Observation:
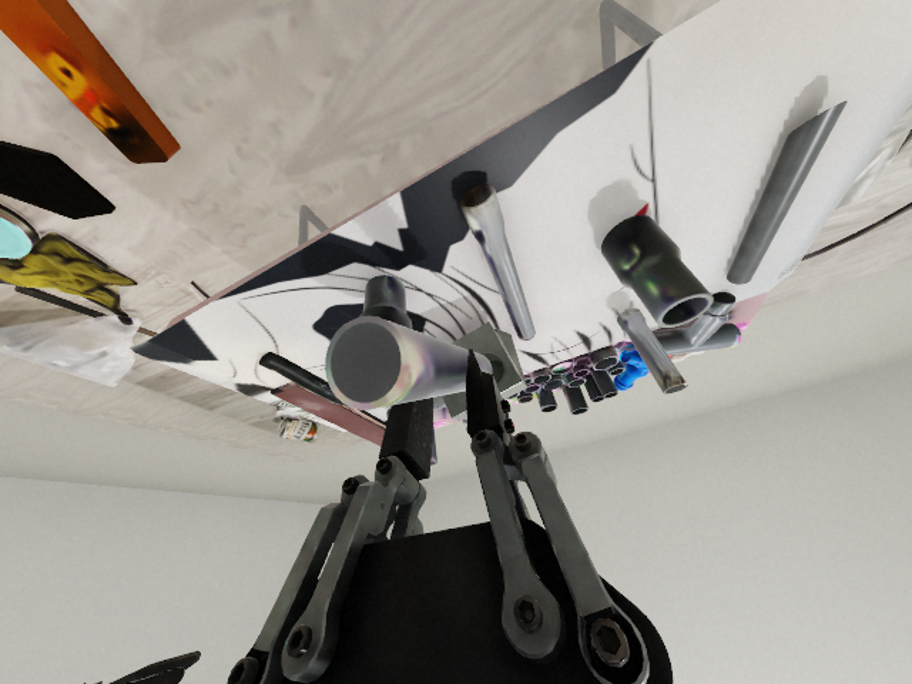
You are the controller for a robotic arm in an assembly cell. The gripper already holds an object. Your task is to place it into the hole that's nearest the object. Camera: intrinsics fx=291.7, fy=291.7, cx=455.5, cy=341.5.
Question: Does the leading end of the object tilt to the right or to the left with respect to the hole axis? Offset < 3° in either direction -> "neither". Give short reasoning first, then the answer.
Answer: Leading end at (474, 370)
50 mm back along its center line: (456, 369)
If it were straight, that would be at (452, 356)
The difference has a component of 3.5 px to the right
At about 1.64 px/mm, that's 3.5 / 1.64 = 2.1 mm
Its tail end leans asin(2.1 / 50) = 2° that way, so its leading end points to the left
Final answer: neither
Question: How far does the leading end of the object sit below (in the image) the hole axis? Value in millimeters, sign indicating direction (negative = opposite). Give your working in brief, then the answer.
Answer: Leading end at (474, 370), hole at (487, 370)
Gap along the axis ≈ 49.8 mm
Pushed straight in, it lands at (489, 380)
Its miss has a component of 10.2 px toward the bottom of the picture
Scale that way ≈ 1.1 px/mm
Offset = 10.2 / 1.1 = 9.3 mm
Final answer: 9.3
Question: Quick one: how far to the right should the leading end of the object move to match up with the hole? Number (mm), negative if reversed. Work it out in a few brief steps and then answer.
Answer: Leading end at (474, 370), hole at (487, 370)
Gap along the axis ≈ 49.8 mm
Pushed straight in, it lands at (489, 380)
Its miss has a component of 2.0 px to the right
Scale that way ≈ 1.09 px/mm
Offset = 2.0 / 1.09 = 1.8 mm
Final answer: -1.8
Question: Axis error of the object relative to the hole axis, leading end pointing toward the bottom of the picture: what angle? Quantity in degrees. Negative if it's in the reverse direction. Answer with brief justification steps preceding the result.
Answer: Leading end at (474, 370)
50 mm back along its center line: (456, 369)
If it were straight, that would be at (452, 356)
The difference has a component of 12.8 px toward the bottom of the picture
At about 1.7 px/mm, that's 12.8 / 1.7 = 7.5 mm
Its tail end leans asin(7.5 / 50) = 9° that way, so its leading end points toward the top of the picture
Final answer: -9
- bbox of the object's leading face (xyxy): [457, 353, 492, 388]
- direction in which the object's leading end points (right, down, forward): [0.27, 0.11, 0.96]
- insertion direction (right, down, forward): [0.32, 0.26, 0.91]
